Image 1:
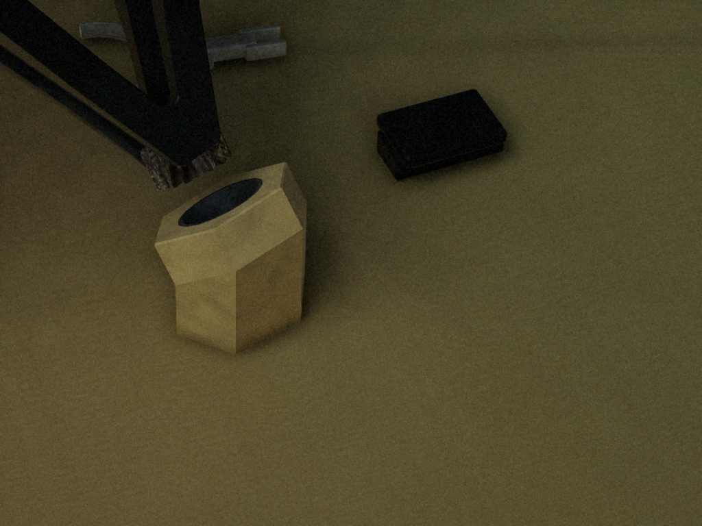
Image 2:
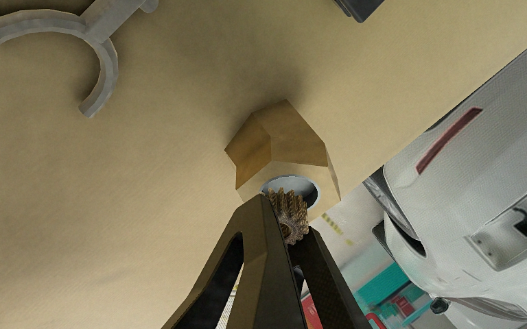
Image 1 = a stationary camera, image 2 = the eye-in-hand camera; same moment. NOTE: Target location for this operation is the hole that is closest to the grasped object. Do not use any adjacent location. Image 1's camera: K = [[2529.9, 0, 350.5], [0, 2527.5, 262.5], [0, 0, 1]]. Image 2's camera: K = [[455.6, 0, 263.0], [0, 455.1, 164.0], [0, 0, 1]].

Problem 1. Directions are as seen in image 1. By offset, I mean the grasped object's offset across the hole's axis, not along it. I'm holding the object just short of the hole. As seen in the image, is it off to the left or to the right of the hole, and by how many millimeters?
To the left, 2.3 mm

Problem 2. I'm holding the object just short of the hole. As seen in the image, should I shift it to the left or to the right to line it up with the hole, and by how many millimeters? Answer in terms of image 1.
To the right, 2.3 mm

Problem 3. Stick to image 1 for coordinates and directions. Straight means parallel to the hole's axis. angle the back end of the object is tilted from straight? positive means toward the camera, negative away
-5°

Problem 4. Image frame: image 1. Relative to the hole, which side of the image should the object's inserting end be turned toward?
Right

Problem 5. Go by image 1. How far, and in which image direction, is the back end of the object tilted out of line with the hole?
2° to the right

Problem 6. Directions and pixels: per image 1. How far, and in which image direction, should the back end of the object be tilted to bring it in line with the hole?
2° to the left

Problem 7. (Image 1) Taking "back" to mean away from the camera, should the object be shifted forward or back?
forward
